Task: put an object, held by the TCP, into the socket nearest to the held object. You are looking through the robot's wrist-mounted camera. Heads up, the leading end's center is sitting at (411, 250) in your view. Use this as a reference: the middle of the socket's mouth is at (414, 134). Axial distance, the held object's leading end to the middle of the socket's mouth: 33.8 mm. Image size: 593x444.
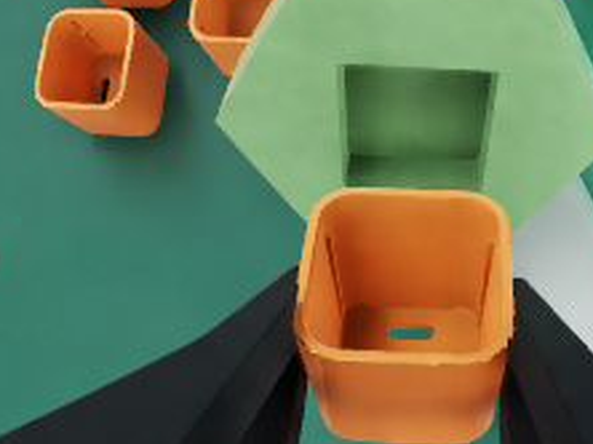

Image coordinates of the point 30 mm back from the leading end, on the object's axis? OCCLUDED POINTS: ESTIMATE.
(403, 399)

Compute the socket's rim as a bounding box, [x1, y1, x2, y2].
[336, 63, 499, 194]

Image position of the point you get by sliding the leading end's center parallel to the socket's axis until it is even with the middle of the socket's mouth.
(417, 128)

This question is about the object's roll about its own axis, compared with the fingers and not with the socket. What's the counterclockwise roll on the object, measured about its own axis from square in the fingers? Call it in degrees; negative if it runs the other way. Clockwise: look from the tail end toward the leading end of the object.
2

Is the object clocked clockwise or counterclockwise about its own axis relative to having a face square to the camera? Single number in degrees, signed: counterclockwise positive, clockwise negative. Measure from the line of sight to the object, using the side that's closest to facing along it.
3

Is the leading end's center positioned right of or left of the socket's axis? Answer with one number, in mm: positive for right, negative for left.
0.6

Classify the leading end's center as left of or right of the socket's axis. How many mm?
right, 0.6 mm

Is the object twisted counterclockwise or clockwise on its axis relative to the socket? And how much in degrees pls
counterclockwise, 2°

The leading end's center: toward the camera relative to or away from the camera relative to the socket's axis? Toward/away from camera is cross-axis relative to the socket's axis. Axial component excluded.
toward

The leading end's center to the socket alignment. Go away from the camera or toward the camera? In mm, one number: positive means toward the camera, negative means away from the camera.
-1.8

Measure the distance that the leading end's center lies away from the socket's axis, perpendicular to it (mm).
1.9 mm

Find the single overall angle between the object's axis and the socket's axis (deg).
2°
